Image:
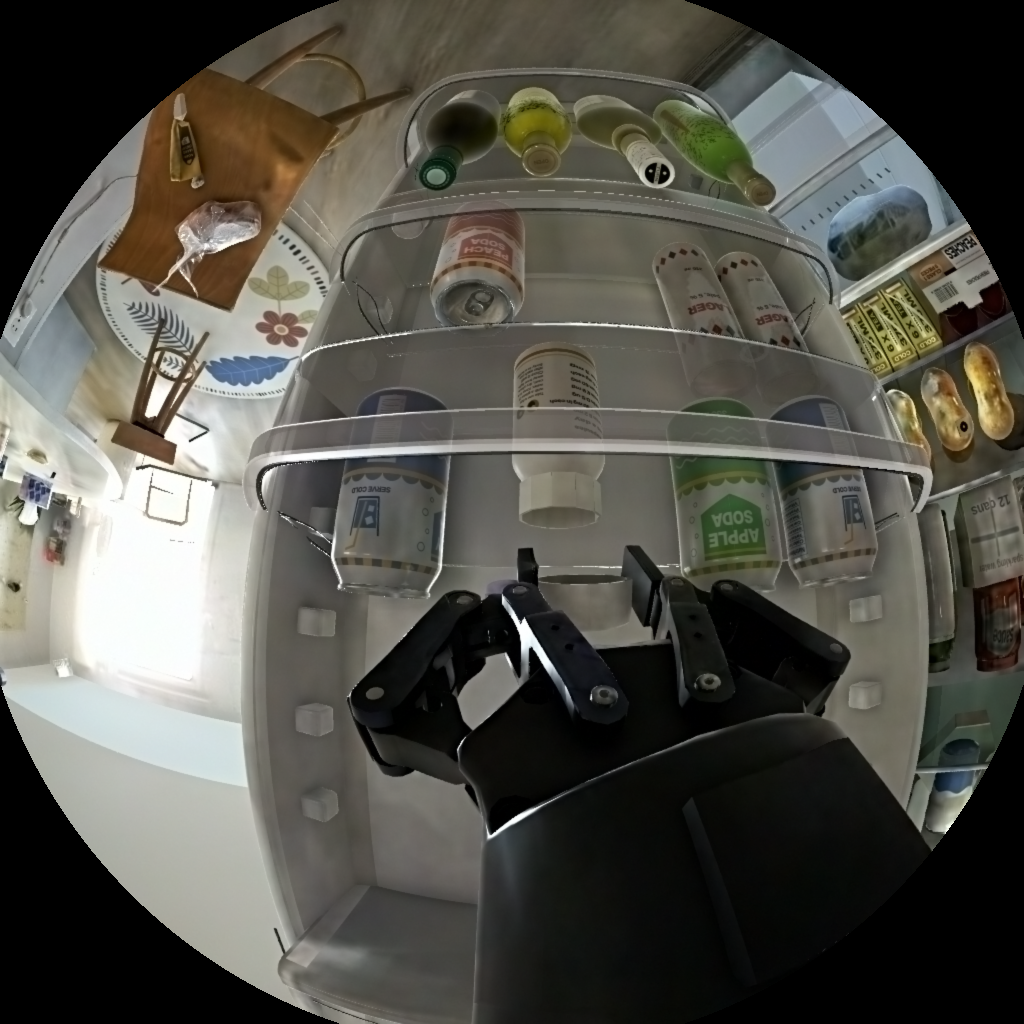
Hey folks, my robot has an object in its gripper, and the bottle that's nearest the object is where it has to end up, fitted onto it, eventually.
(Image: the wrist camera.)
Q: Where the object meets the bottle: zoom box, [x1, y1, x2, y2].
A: [480, 480, 670, 670]
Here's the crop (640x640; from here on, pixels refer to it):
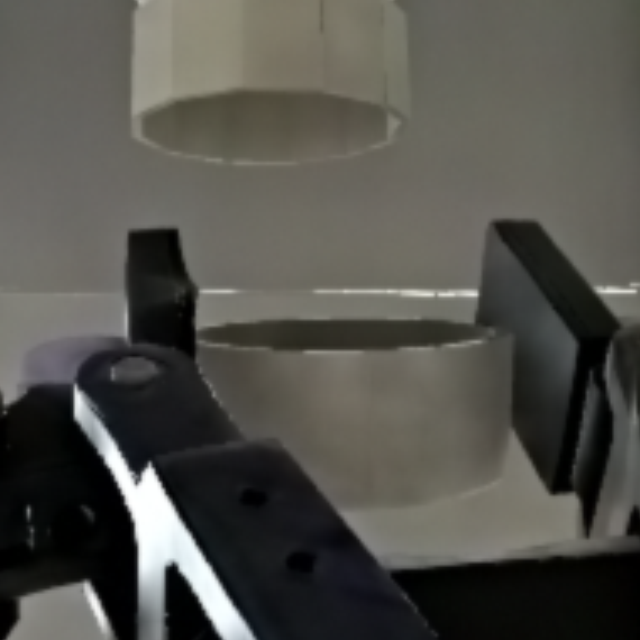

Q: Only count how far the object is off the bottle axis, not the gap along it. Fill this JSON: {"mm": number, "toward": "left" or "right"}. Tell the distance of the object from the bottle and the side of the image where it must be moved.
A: {"mm": 9.5, "toward": "left"}

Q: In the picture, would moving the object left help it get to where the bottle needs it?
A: Yes

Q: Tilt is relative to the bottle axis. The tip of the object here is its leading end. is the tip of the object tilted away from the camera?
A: no
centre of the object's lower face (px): (342, 332)
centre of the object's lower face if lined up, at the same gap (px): (269, 333)
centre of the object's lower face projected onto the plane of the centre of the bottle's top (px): (339, 127)
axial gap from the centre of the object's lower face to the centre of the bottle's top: 27.4 mm
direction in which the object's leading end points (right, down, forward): [0.00, -1.00, 0.08]
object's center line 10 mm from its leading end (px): (342, 408)

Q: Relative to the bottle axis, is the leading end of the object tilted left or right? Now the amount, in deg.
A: 0.0 degrees

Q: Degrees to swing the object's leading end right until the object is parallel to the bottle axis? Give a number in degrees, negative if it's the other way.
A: 0.0
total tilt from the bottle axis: 11.9 degrees
